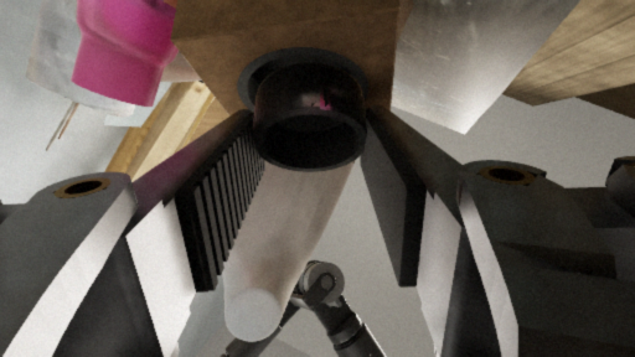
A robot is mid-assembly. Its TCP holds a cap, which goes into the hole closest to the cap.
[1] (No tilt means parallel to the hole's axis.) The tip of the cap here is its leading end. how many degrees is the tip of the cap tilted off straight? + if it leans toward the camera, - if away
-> -5.9°
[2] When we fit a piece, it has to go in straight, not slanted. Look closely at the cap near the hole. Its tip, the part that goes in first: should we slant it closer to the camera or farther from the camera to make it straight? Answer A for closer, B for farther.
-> A
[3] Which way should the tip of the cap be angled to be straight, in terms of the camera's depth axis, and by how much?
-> Toward the camera, 5.9°
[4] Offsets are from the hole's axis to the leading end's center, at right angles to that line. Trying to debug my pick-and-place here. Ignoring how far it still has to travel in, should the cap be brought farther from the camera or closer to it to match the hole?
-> Farther
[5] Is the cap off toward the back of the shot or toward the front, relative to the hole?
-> Toward the front
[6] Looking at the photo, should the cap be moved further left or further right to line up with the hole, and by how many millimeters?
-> Further left, 2.1 mm
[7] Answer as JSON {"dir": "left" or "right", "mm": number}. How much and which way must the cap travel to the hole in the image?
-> {"dir": "left", "mm": 2.1}
